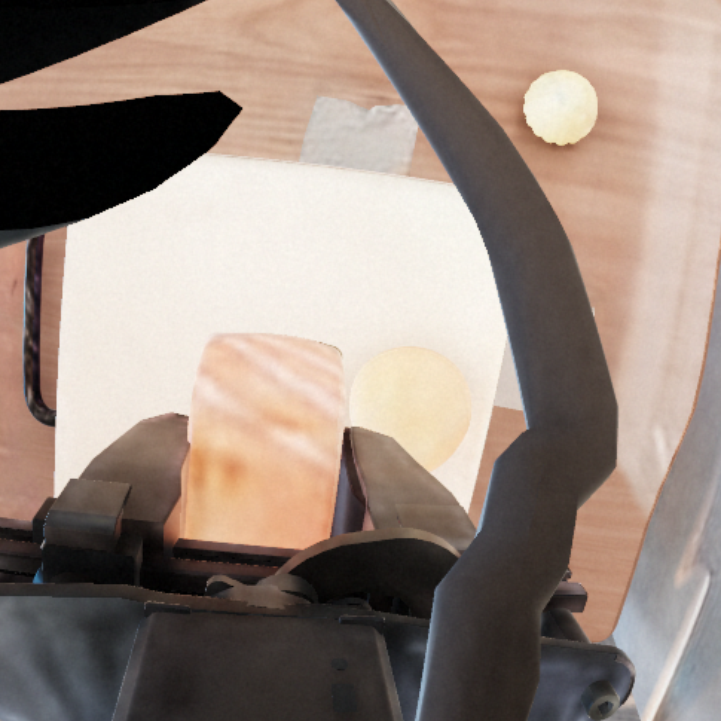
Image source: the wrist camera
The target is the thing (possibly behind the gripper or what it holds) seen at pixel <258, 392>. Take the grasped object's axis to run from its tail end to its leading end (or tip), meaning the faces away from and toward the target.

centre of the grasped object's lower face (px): (263, 450)
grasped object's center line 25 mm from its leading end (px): (260, 490)
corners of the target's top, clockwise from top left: (73, 144), (533, 198), (437, 636), (52, 543)
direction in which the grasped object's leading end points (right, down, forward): [0.02, -0.26, 0.97]
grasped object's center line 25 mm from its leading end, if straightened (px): (229, 491)
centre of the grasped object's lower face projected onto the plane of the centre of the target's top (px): (320, 382)
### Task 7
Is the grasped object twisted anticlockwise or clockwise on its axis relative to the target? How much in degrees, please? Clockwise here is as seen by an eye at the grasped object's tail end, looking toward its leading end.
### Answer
anticlockwise, 3 deg
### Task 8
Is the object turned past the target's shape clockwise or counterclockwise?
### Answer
counterclockwise
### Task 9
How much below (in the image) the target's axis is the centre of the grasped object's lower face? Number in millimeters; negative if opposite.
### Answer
-4.6
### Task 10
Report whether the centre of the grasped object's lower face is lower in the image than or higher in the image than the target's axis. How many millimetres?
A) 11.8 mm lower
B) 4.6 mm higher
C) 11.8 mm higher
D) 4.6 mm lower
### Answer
B
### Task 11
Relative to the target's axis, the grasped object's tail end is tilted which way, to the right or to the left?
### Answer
right
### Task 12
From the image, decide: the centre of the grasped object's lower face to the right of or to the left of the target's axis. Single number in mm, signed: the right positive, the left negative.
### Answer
19.4
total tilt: 13 deg
